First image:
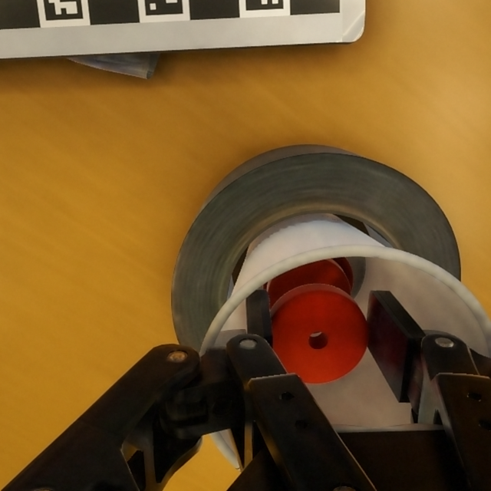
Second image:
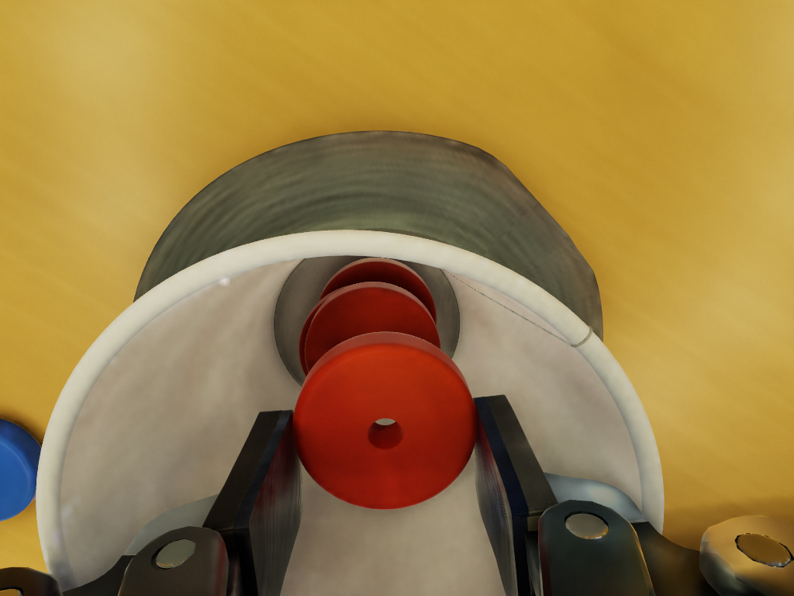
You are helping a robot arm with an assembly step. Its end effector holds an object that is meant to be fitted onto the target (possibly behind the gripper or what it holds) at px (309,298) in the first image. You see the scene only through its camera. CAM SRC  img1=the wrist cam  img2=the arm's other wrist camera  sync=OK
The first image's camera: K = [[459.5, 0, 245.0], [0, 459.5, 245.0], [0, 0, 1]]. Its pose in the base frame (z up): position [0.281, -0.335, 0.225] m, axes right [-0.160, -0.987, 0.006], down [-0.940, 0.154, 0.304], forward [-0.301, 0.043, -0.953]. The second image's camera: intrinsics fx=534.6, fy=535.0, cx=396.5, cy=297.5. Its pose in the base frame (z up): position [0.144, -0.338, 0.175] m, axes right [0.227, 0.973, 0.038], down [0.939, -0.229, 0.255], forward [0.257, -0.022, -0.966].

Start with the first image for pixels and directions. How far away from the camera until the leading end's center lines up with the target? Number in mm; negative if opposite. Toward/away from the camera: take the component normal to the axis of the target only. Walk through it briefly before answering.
The first image: leading end at x=313, y=328, target at x=309, y=298
The second image: leading end at x=385, y=410, target at x=373, y=355
Let g be the gap along the axis, d the offset away from the first image's camera, and s the offset to the right in the first image
s ≈ -2.1 mm
In the first image it looks 11.0 mm out along the axis: 0.43 g + 0.9 d + 0.01 s = 11.0
In the second image it looks 11.7 mm out along the axis: 0.36 g - 0.85 d + 0.38 s = 11.7
Solving: g = 29.9 mm, d = -2.0 mm
=> 2.0
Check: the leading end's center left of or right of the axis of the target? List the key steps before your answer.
Leading end at x=313, y=328, target at x=309, y=298
Gap along the axis ≈ 29.9 mm
Pushed straight on, it lands at x=303, y=295
Its miss has a component of 4.8 px left
Scale that way ≈ 2.29 px/mm
Offset = 4.8 / 2.29 = 2.1 mm
=> Left
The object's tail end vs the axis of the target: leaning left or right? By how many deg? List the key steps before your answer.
Leading end at x=313, y=328
10 mm back along its center line: x=318, y=340
If it were straight, that would be at x=317, y=341
The difference has a component of 0.5 px right
At about 2.82 px/mm, that's 0.5 / 2.82 = 0.2 mm
Its tail end leans asin(0.2 / 10) = 1° that way, so its leading end points left
=> Right, 1°
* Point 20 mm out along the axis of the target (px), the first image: x=316, y=319
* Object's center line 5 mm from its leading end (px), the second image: x=385, y=421
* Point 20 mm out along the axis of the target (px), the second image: x=372, y=386
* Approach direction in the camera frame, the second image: [-0.04, -0.26, 0.97]
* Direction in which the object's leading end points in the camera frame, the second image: [-0.03, -0.28, 0.96]
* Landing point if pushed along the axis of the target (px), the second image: x=383, y=359
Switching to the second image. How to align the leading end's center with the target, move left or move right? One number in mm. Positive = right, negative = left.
-2.7
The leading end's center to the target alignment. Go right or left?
Left
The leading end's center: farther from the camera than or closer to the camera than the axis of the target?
Farther
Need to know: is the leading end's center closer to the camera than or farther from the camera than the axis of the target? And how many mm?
Farther, 1.1 mm
